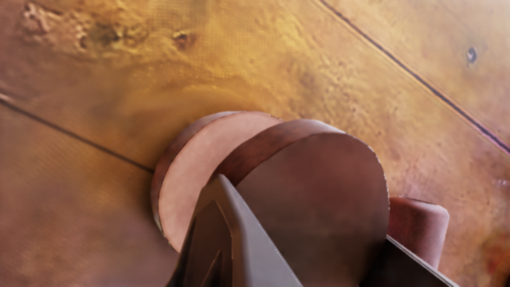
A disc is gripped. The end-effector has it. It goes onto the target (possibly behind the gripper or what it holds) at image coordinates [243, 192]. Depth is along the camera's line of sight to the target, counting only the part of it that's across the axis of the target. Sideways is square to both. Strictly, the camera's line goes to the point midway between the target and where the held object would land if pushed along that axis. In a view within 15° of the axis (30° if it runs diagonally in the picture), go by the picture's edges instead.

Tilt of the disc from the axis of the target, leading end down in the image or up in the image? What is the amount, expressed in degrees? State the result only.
Up, 14 deg
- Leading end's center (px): [284, 206]
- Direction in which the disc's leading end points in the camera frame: [-0.31, -0.30, 0.90]
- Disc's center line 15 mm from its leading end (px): [301, 226]
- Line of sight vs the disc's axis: 35 deg
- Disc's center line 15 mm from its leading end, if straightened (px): [306, 216]
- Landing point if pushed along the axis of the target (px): [258, 194]
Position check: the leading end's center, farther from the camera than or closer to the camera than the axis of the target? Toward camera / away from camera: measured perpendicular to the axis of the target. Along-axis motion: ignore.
Farther
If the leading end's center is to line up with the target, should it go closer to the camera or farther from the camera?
Closer
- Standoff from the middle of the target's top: 21.5 mm
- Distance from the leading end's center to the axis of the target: 7.0 mm
